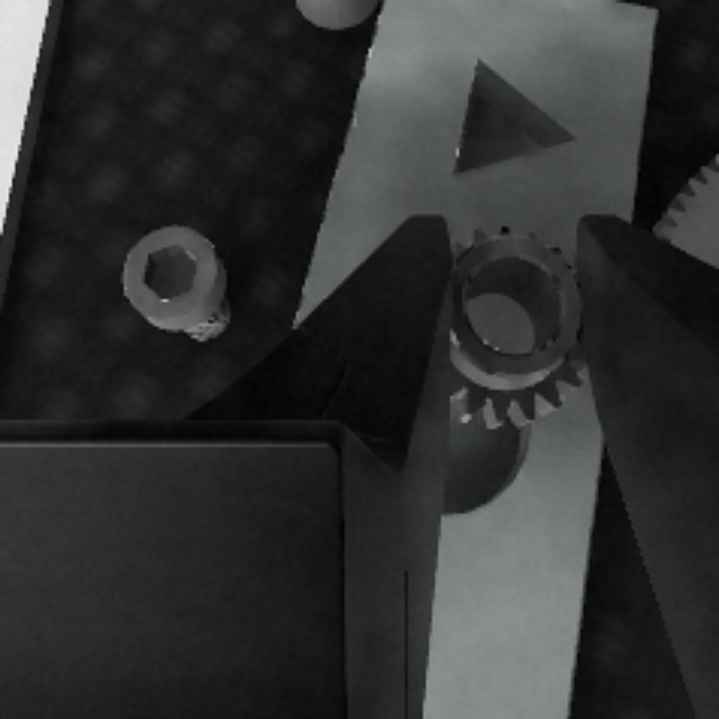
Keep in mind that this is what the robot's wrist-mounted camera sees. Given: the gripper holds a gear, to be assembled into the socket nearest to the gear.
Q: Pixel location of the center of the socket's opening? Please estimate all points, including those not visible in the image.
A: (443, 417)

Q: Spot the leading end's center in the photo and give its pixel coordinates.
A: (493, 334)

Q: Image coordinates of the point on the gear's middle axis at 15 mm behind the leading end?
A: (507, 313)

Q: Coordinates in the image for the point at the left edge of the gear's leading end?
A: (405, 334)

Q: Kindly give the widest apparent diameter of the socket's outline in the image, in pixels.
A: 187

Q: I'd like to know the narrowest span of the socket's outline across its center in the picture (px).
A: 174

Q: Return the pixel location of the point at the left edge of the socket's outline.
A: (356, 417)

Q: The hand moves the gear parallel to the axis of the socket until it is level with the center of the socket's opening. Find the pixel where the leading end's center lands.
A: (484, 352)

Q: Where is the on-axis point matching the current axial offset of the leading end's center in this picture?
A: (449, 405)

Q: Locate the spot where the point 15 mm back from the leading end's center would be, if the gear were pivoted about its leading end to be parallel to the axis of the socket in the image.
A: (506, 310)

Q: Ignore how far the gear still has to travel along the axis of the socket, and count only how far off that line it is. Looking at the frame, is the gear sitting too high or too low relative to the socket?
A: Too high

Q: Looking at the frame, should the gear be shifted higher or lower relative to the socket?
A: Lower

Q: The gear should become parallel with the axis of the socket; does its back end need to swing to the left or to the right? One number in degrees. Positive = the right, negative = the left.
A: -1

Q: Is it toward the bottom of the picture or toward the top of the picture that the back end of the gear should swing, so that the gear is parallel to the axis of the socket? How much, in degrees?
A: 1° up
